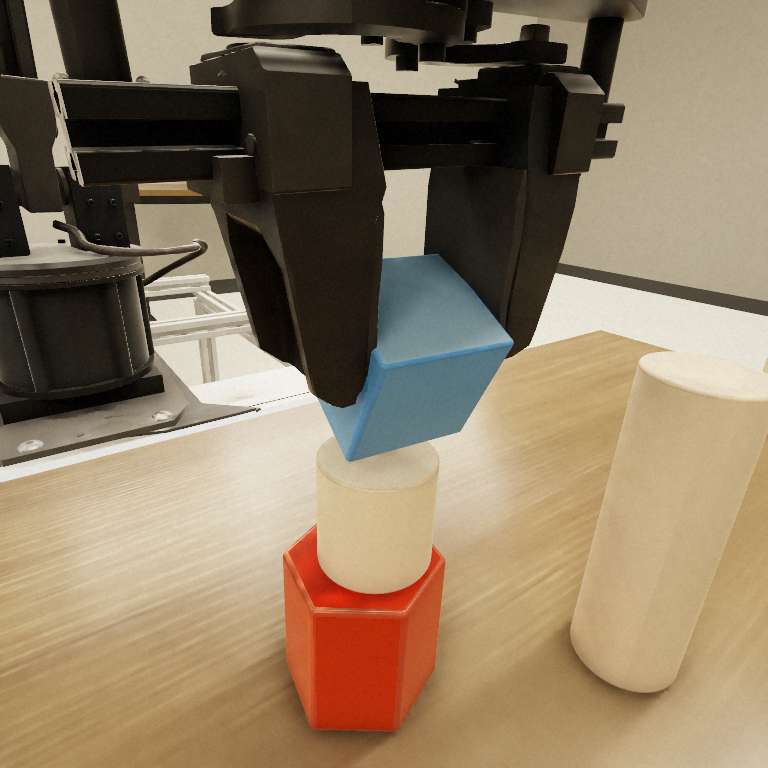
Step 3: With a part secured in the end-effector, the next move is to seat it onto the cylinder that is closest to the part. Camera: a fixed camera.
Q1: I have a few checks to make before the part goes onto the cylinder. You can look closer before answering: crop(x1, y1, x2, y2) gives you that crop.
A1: crop(160, 180, 540, 560)
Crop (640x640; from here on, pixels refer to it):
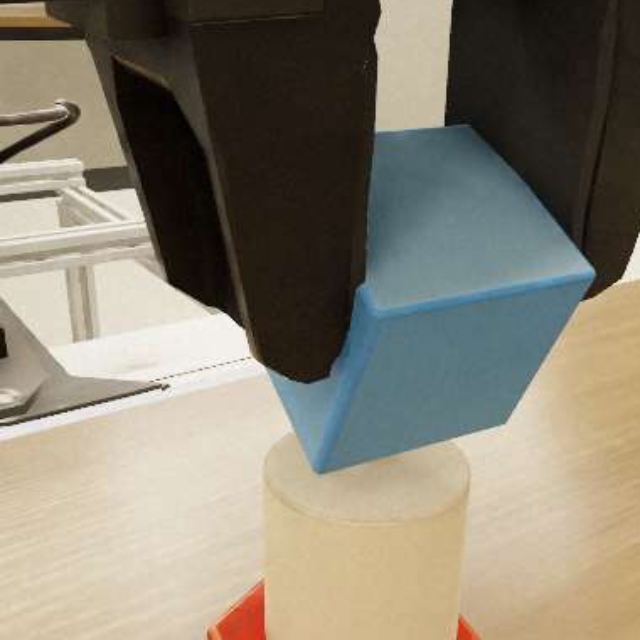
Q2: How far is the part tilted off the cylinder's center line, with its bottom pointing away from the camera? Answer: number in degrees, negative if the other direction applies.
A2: 25
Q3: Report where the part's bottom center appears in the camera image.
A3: [371, 367]
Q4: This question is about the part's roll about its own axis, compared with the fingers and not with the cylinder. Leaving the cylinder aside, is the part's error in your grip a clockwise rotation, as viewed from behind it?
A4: Yes
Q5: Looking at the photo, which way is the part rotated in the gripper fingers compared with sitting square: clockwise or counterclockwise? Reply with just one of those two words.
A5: clockwise
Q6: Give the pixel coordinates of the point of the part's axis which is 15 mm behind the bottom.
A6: [400, 290]
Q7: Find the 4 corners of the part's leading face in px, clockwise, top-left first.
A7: [235, 311], [415, 280], [508, 425], [314, 479]
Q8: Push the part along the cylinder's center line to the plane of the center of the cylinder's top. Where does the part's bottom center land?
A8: [368, 459]
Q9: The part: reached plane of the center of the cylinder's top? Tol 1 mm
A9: no
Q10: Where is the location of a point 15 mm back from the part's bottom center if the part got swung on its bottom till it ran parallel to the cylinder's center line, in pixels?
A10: [374, 261]
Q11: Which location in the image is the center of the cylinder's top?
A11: [367, 462]
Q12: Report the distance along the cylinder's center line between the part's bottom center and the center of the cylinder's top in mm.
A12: 14 mm
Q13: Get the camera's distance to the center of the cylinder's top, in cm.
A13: 12.0 cm
